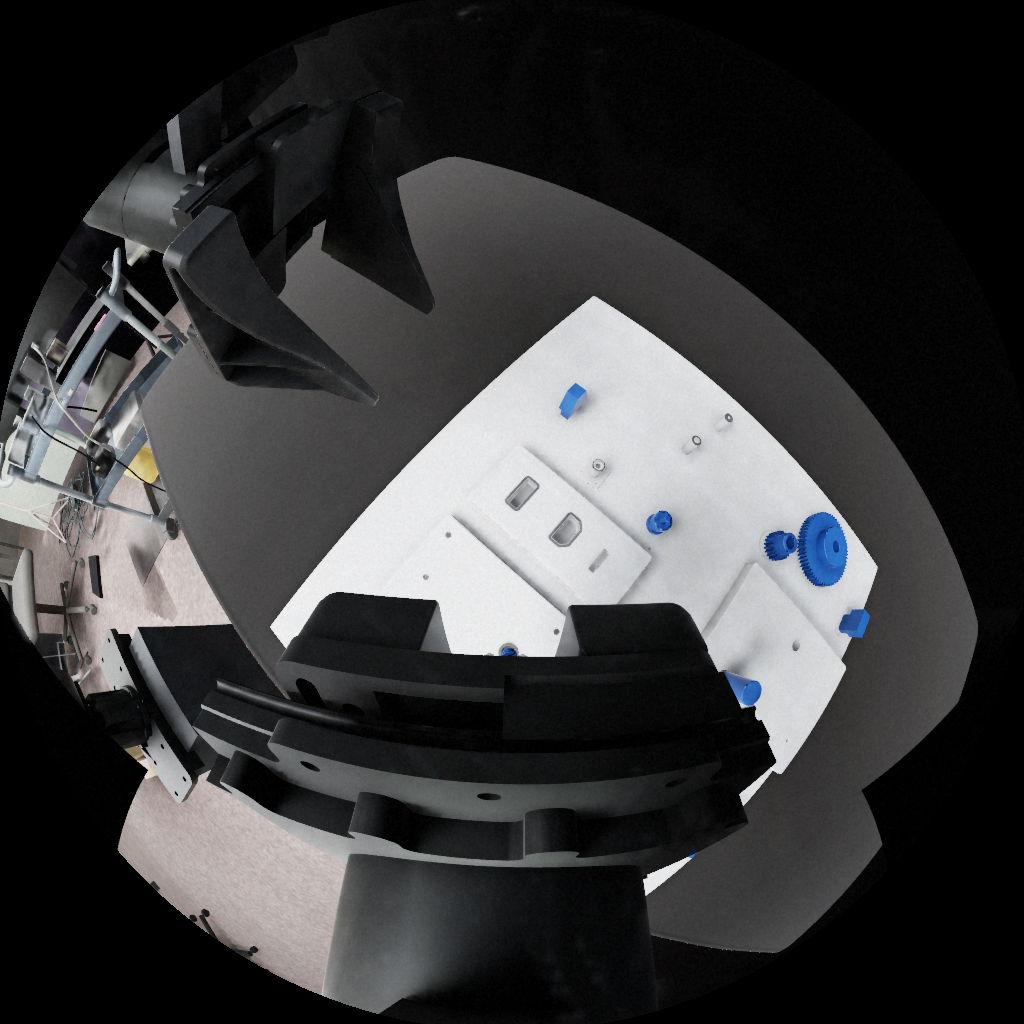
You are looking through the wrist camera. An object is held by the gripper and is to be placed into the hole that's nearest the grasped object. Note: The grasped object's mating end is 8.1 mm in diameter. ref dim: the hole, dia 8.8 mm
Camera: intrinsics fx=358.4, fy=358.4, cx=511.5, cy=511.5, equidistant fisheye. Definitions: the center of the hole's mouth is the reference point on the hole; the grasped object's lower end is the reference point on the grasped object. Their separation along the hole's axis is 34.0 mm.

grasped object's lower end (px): (509, 654)
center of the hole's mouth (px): (508, 652)
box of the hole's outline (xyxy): [501, 645, 515, 659]
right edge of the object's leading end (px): (517, 654)
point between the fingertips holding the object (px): (504, 660)
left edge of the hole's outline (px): (501, 652)
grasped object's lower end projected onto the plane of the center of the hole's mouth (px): (510, 644)
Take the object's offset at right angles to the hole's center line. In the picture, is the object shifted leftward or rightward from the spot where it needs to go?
It's shifted rightward.
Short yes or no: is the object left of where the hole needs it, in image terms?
No
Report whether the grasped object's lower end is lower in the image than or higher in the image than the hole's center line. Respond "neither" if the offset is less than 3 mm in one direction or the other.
higher
